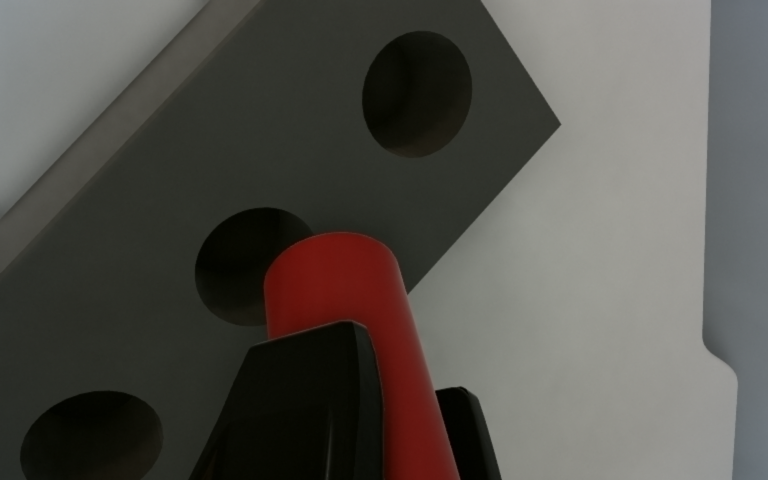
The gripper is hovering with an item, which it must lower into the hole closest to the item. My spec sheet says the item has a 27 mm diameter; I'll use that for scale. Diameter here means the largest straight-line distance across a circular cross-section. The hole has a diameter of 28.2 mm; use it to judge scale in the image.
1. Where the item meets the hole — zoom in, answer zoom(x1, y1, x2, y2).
zoom(120, 90, 510, 480)
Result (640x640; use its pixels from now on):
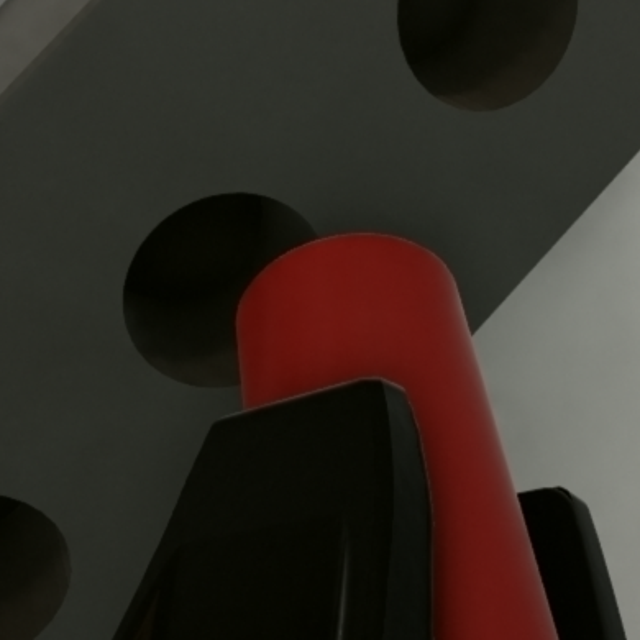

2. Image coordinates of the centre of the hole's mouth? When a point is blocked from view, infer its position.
(230, 293)

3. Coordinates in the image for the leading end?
(347, 306)

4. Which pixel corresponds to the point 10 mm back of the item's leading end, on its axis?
(359, 371)

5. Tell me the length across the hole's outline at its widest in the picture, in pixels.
213 px

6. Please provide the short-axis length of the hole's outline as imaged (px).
187 px

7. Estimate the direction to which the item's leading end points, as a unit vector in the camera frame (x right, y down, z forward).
[-0.20, -0.71, 0.67]

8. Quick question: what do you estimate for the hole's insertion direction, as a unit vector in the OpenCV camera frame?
[-0.43, -0.33, 0.84]

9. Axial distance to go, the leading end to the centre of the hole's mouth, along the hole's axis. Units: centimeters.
1.81 cm

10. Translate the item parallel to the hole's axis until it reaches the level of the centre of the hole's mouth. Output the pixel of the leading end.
(299, 255)

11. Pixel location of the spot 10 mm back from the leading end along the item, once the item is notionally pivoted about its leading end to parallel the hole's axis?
(379, 340)

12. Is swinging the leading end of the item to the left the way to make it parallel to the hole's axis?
Yes

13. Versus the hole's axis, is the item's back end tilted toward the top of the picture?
No

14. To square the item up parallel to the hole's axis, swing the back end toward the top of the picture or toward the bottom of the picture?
Up

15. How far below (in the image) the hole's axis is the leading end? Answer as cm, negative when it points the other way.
-0.37

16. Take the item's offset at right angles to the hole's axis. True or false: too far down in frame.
False
